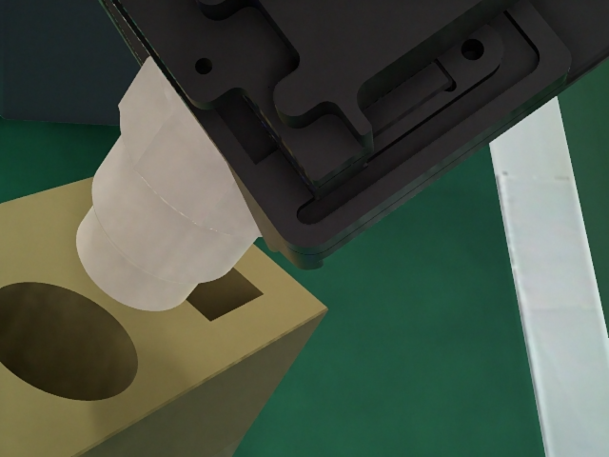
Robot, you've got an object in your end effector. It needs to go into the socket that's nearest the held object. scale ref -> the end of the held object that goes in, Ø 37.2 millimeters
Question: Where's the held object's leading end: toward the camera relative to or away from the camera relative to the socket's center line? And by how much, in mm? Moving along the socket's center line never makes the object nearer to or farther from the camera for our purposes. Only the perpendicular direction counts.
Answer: away, 11.2 mm
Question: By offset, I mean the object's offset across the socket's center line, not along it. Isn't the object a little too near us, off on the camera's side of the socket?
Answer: No
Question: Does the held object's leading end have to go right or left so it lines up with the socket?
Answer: left
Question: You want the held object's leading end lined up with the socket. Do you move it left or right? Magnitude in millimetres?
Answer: left, 6.2 mm
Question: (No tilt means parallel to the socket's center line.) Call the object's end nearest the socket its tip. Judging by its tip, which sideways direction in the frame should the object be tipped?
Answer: Right
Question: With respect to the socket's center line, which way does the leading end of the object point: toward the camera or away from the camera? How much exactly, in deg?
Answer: away, 10°
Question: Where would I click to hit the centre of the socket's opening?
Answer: (61, 338)
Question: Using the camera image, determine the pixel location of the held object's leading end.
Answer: (134, 259)
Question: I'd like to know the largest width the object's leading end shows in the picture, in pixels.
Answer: 129 px
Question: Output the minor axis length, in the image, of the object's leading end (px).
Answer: 87 px
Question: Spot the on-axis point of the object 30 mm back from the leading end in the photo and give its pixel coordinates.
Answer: (195, 178)
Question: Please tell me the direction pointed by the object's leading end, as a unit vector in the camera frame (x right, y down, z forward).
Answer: [-0.53, 0.60, 0.60]
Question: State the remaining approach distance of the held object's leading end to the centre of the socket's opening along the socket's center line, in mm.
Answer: 21.5 mm
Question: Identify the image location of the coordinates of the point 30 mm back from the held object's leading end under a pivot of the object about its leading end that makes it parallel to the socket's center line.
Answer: (189, 159)
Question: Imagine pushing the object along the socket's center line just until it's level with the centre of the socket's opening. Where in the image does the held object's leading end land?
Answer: (98, 325)
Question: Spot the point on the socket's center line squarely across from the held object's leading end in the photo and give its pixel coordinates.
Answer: (97, 270)
